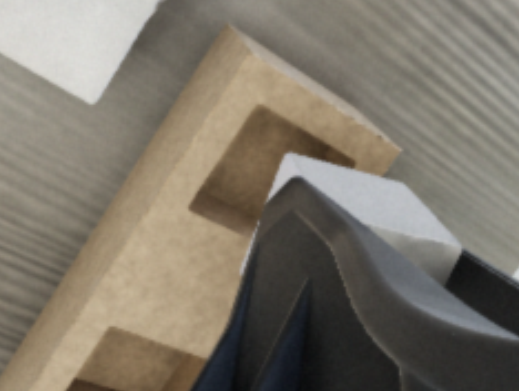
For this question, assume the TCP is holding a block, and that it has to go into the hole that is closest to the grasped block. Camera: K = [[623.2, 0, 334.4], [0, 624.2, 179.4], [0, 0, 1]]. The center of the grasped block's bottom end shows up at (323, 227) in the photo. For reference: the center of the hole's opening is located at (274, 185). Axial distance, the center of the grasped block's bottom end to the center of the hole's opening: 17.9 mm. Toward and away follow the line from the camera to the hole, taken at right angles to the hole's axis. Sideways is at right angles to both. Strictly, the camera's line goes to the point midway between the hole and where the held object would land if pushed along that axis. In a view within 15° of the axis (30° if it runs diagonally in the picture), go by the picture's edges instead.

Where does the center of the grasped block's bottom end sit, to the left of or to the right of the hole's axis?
Right
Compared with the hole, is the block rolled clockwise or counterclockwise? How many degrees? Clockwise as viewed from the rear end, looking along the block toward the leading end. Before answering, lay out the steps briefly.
Across its leading end, its midline runs from (299, 284) to (348, 167)
Matched to the hole, that would run from (285, 280) to (362, 173)
So it's rolled about 14° counterclockwise
Answer: Counterclockwise, 14°
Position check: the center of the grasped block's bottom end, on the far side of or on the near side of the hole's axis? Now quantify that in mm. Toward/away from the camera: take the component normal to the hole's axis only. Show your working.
Leading end at (323, 227), hole at (274, 185)
Gap along the axis ≈ 17.9 mm
Pushed straight in, it lands at (302, 194)
Its miss has a component of 21.8 px to the far side
Scale that way ≈ 3.67 px/mm
Offset = 21.8 / 3.67 = 5.9 mm
Answer: Far side, 5.9 mm
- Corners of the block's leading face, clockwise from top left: (285, 149), (406, 183), (356, 295), (238, 272)
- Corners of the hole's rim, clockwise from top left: (258, 100), (358, 162), (289, 259), (186, 209)
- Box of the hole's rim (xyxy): [186, 100, 358, 259]
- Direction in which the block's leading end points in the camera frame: [-0.28, -0.39, 0.87]
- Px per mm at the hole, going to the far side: 3.7
